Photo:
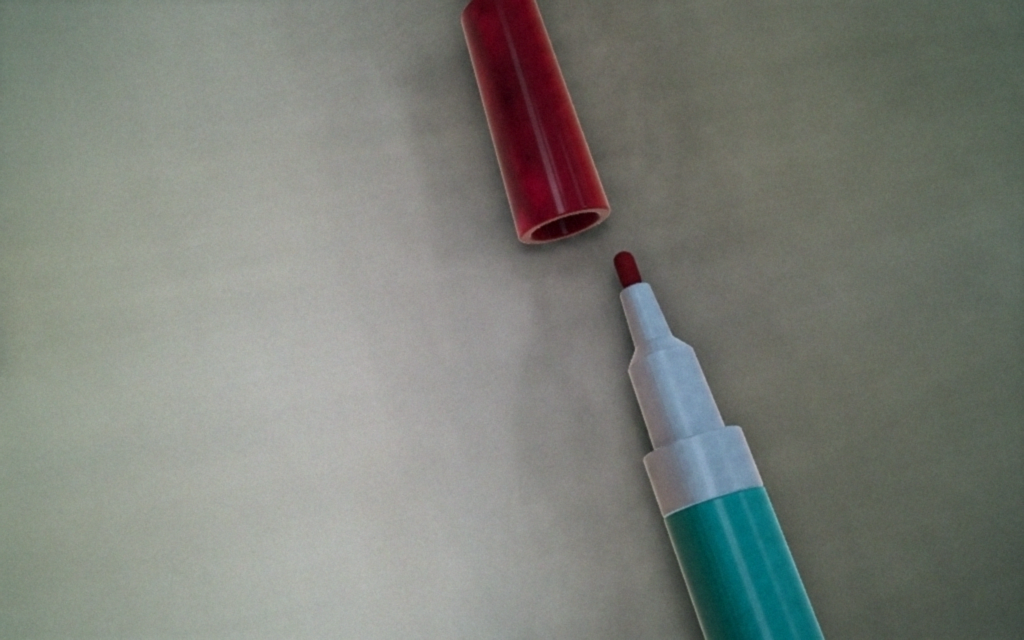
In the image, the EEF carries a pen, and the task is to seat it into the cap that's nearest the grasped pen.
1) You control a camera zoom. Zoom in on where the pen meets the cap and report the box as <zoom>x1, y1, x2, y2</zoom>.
<zoom>450, 130, 770, 450</zoom>
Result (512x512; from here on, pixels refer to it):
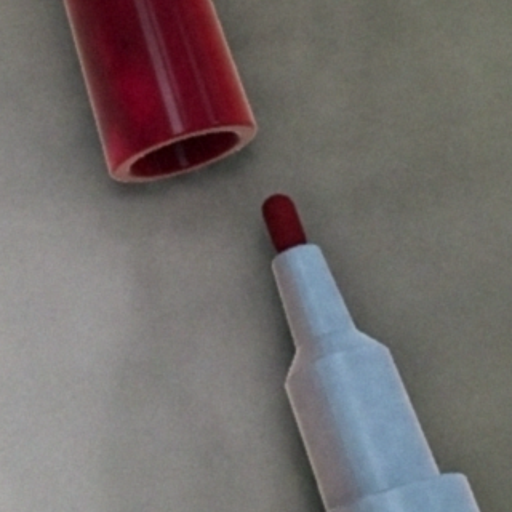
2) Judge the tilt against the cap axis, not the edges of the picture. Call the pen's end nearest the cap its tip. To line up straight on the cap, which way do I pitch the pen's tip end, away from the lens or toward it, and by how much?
Toward the lens, 11°
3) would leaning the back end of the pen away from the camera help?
yes
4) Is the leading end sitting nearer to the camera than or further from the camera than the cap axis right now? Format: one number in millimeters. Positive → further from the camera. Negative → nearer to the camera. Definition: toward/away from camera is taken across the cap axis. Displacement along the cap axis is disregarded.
-1.4
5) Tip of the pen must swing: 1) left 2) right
2
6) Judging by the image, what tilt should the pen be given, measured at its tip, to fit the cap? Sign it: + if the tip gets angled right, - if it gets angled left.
2°
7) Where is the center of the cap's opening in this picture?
[184, 154]
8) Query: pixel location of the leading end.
[273, 196]
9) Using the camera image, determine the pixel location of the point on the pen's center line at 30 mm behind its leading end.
[371, 460]
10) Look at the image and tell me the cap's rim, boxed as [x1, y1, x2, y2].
[130, 132, 238, 175]
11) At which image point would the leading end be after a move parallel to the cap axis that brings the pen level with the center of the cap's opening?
[251, 129]
